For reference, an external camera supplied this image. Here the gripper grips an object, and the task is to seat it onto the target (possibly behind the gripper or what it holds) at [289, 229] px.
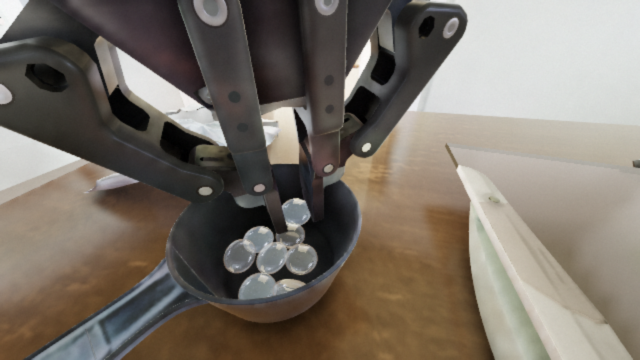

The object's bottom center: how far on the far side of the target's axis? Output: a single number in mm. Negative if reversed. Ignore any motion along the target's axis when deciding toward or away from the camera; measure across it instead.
1
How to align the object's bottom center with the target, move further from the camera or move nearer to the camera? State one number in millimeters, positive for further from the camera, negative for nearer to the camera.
-1
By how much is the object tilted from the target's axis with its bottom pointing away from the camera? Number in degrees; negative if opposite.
10
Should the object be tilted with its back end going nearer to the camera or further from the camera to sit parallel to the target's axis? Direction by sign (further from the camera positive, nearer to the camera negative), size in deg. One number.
10
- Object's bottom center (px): (296, 215)
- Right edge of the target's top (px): (298, 228)
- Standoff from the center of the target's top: 11 mm
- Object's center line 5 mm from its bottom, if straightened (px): (295, 209)
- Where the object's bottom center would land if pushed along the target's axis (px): (297, 227)
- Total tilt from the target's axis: 10 degrees
